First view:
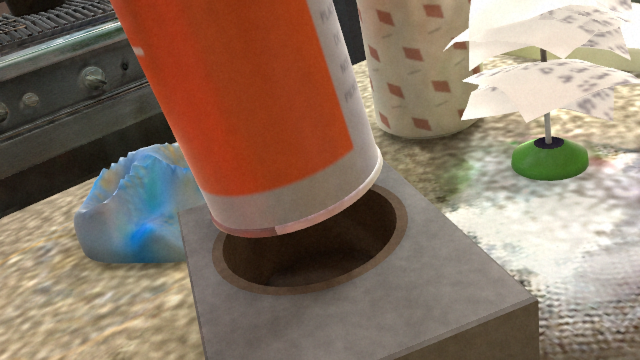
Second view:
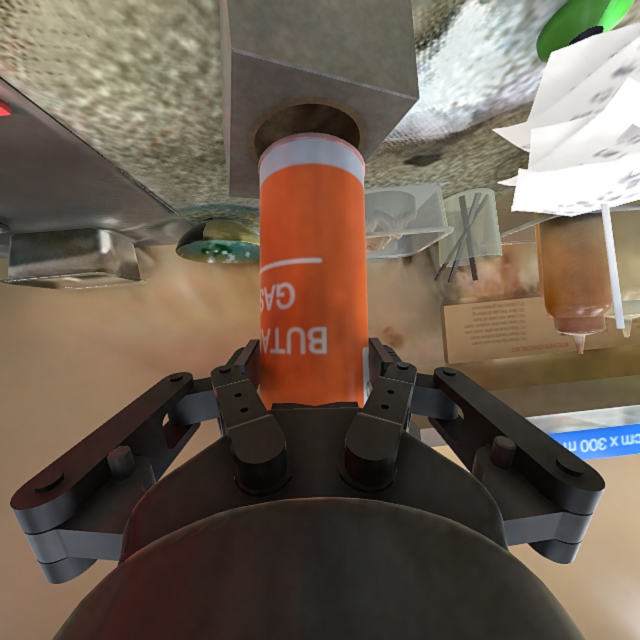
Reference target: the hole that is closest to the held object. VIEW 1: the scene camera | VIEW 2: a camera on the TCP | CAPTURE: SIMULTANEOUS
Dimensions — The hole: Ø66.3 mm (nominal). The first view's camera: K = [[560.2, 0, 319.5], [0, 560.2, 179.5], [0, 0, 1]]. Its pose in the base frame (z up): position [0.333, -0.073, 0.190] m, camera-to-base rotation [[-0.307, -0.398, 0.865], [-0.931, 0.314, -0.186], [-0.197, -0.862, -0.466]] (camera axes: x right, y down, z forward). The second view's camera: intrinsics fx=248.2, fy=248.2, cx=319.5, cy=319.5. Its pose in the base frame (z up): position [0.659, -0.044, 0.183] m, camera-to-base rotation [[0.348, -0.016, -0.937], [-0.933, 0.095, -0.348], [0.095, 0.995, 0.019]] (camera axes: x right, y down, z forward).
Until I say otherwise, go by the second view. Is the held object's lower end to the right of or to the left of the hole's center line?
Right
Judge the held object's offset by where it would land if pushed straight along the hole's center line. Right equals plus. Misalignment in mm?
1 mm
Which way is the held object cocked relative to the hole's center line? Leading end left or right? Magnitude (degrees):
Right, 4°
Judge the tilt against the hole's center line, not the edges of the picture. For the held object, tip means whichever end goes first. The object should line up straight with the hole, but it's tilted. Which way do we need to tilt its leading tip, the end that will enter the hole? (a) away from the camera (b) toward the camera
b
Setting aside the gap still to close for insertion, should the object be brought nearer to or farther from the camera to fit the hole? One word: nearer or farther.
farther
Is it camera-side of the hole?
Yes.
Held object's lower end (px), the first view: (296, 184)
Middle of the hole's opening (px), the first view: (308, 228)
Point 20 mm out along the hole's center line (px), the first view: (297, 183)
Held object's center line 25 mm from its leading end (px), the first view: (272, 123)
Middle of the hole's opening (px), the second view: (307, 148)
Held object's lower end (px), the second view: (312, 173)
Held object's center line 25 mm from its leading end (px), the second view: (312, 212)
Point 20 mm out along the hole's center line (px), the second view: (310, 179)
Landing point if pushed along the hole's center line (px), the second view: (309, 145)
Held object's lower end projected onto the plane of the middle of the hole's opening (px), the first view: (306, 224)
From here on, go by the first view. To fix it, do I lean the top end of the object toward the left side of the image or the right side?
Right side
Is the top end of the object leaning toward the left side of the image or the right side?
Left side
